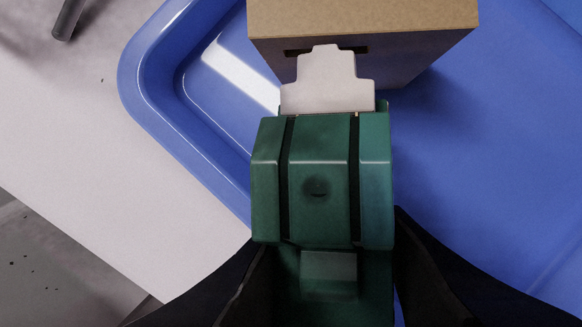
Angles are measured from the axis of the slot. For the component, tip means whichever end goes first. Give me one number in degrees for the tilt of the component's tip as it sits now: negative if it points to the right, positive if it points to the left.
-2°
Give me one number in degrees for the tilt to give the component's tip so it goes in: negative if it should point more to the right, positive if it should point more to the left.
+2°
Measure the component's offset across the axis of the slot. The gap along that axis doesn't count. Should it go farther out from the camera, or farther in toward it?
Farther out from the camera, 14.2 mm.
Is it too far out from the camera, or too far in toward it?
Too far in toward the camera, 14.2 mm.
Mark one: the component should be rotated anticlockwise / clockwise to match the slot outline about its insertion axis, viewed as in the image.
clockwise
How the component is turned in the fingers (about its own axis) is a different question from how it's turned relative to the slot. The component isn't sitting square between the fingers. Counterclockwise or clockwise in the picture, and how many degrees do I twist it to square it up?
Clockwise, 10°
